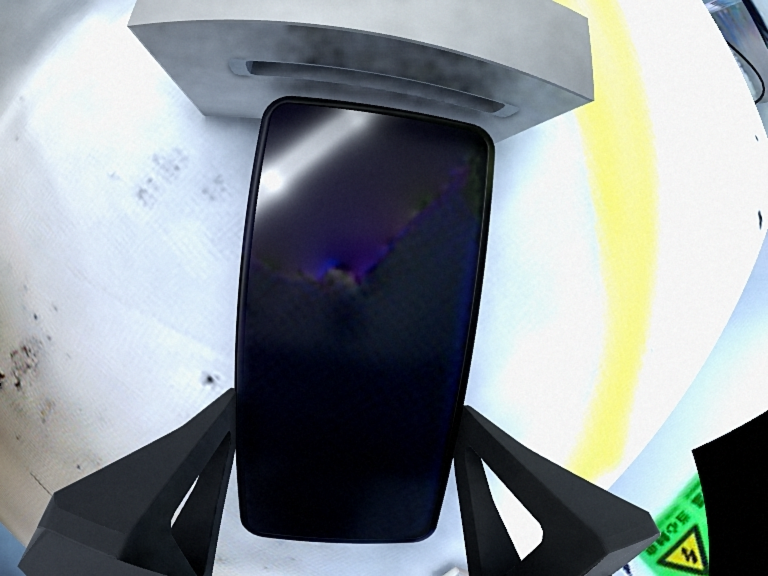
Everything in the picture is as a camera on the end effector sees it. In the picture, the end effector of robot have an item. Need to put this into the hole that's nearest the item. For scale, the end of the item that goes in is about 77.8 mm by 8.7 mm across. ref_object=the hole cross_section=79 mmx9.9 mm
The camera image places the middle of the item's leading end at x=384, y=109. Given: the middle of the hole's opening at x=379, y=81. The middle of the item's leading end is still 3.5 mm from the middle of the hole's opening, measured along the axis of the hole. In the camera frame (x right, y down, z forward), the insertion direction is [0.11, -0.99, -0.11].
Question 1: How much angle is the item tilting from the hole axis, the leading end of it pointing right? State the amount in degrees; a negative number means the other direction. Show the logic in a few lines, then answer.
Leading end at x=384, y=109
50 mm back along its center line: x=365, y=259
If it were straight, that would be at x=367, y=259
The difference has a component of 1.8 px left
At about 3.17 px/mm, that's 1.8 / 3.17 = 0.6 mm
Its back end leans asin(0.6 / 50) = 1° that way, so its leading end points right
Final answer: 1
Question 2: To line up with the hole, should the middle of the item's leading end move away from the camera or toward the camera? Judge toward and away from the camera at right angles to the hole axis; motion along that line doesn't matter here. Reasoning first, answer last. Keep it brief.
Leading end at x=384, y=109, hole at x=379, y=81
Gap along the axis ≈ 3.5 mm
Pushed straight in, it lands at x=385, y=100
Its miss has a component of 17.6 px away from the camera
Scale that way ≈ 1.24 px/mm
Offset = 17.6 / 1.24 = 14.2 mm
Final answer: toward
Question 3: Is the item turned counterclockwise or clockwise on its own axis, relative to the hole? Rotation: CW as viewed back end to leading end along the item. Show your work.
Across its leading end, its midline runs from x=279, y=97 to x=482, y=129
Matched to the hole, that would run from x=279, y=95 to x=480, y=131
So it's rolled about 4° counterclockwise
Final answer: counterclockwise
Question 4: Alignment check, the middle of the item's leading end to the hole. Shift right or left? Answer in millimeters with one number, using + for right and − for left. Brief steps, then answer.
Leading end at x=384, y=109, hole at x=379, y=81
Gap along the axis ≈ 3.5 mm
Pushed straight in, it lands at x=385, y=100
Its miss has a component of 7.9 px right
Scale that way ≈ 3.2 px/mm
Offset = 7.9 / 3.2 = 2.5 mm
Final answer: -2.5
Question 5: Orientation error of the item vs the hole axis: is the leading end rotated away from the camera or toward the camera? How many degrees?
away, 2°
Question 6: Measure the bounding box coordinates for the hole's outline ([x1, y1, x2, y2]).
[247, 61, 504, 112]
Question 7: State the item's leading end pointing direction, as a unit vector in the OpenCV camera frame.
[0.12, -0.99, -0.07]
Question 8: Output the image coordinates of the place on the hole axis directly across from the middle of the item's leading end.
x=378, y=92
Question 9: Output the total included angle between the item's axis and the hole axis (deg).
2°
